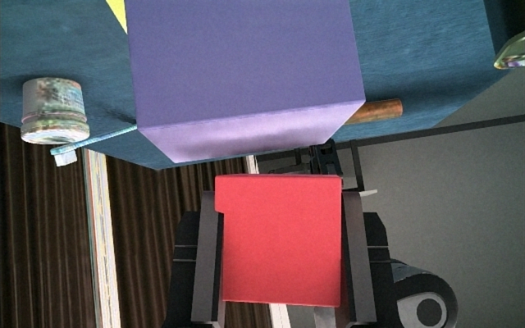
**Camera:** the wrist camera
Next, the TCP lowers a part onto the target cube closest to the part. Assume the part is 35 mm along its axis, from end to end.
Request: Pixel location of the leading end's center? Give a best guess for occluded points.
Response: [282, 175]
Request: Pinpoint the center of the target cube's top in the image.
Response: [251, 138]
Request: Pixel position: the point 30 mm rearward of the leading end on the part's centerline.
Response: [282, 270]
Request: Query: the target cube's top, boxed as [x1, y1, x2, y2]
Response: [135, 101, 368, 163]
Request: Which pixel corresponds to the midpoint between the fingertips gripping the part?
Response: [279, 221]
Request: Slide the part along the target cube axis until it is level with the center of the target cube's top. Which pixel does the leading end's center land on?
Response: [278, 147]
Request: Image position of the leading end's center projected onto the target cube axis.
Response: [256, 171]
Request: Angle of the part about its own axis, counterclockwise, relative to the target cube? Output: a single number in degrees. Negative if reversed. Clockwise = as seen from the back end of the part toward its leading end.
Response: 11
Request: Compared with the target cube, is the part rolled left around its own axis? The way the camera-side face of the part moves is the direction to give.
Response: yes
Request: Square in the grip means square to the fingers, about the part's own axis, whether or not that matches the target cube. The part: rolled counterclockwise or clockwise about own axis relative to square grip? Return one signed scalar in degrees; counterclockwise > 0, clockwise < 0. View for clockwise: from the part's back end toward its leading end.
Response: 9
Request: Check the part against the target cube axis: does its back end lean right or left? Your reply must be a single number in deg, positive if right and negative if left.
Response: -9
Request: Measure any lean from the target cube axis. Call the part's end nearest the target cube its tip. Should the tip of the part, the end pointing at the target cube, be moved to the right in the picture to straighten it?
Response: No
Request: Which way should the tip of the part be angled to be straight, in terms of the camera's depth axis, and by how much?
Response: Away from the camera, 7°
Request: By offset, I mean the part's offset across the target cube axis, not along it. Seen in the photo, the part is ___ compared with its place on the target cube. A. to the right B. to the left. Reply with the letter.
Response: A
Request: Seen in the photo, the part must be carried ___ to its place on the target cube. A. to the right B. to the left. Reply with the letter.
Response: B
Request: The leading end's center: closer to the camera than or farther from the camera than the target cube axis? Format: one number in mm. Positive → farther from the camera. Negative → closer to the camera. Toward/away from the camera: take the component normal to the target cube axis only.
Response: 20.1
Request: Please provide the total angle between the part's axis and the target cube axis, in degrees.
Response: 11°
